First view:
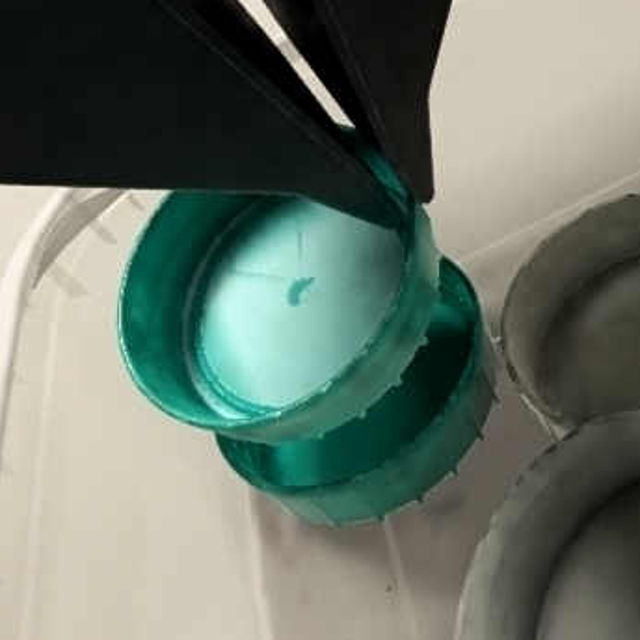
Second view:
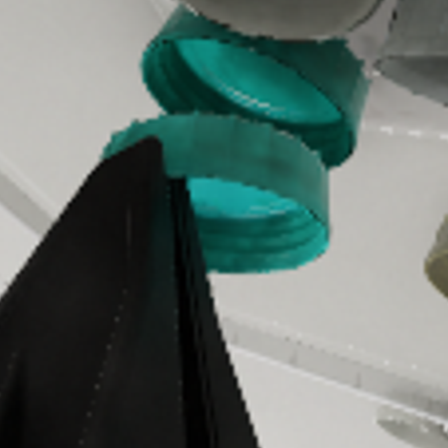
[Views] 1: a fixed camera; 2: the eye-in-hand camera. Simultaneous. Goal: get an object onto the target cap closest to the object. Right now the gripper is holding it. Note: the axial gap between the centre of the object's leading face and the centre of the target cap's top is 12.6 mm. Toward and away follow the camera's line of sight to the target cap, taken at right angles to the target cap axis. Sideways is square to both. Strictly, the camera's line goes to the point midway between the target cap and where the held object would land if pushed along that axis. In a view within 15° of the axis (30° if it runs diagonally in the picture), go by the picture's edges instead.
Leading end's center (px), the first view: (305, 296)
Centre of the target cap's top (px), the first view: (344, 353)
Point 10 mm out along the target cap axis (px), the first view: (314, 309)
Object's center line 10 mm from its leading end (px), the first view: (269, 266)
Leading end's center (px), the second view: (214, 167)
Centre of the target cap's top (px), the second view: (242, 109)
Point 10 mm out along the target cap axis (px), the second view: (220, 155)
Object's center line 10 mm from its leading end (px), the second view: (207, 219)
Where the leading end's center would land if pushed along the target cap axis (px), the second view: (241, 110)
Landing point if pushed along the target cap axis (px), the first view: (343, 353)
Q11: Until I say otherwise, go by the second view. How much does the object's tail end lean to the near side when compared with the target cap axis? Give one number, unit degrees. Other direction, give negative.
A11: 5.4
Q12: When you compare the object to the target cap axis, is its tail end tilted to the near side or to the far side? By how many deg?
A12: Near side, 5.4°
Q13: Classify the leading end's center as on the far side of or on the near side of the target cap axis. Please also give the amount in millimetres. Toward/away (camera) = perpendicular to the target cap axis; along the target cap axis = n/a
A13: Far side, 0.2 mm
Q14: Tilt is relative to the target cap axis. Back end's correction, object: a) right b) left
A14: b
